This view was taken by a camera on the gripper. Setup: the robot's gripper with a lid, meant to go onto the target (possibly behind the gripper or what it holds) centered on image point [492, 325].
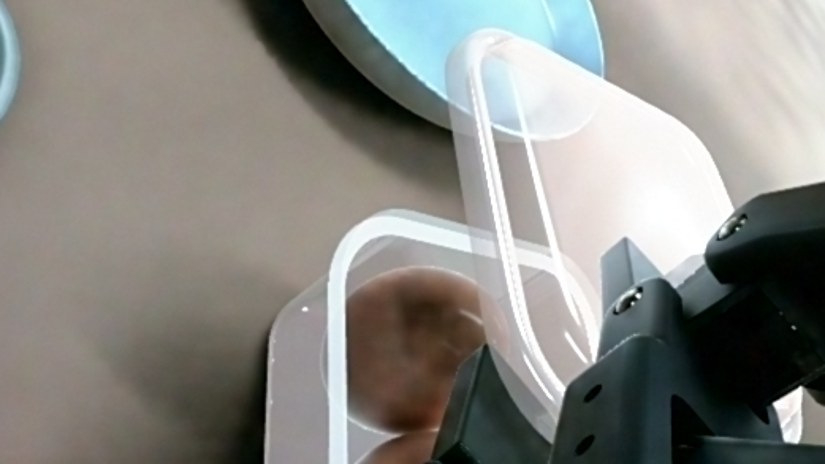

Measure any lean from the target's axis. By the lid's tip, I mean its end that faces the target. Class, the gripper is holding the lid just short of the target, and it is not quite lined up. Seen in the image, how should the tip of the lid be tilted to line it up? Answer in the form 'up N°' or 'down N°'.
up 6°
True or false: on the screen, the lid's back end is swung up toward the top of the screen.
True
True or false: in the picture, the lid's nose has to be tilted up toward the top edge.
True
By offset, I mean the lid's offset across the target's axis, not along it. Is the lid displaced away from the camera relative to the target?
Yes
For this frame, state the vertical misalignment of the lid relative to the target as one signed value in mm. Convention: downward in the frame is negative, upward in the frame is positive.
+2.8 mm
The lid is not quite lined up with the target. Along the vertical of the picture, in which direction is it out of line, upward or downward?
Upward
